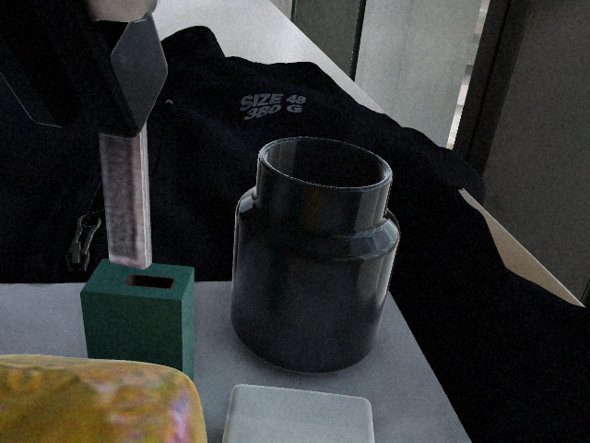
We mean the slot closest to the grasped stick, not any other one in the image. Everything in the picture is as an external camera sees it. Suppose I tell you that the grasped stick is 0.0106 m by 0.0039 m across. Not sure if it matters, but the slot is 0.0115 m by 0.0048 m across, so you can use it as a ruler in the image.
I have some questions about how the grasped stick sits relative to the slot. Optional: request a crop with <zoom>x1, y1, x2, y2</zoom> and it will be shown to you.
<zoom>0, 50, 270, 320</zoom>
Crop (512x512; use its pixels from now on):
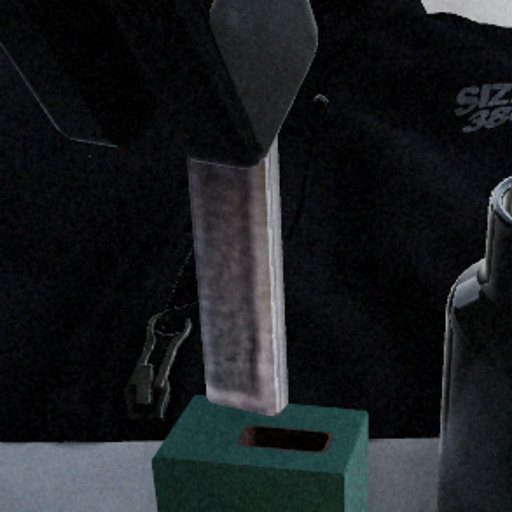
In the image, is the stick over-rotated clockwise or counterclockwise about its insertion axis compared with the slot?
clockwise
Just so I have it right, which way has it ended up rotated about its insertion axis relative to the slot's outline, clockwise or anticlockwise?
Clockwise
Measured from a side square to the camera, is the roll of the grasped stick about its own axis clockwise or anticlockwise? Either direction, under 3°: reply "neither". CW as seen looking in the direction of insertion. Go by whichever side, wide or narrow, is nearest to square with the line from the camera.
clockwise
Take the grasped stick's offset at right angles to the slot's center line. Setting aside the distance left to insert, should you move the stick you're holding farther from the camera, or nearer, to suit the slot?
Farther
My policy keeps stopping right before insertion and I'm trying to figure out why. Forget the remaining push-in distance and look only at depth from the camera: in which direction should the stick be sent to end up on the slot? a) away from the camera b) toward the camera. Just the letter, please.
a
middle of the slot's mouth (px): (286, 438)
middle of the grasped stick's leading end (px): (248, 405)
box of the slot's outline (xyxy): [240, 425, 330, 452]
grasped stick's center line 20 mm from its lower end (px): (240, 270)
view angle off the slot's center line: 55°
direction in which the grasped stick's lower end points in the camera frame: [-0.09, 0.88, 0.46]
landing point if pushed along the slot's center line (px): (251, 454)
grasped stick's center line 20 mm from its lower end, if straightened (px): (239, 271)
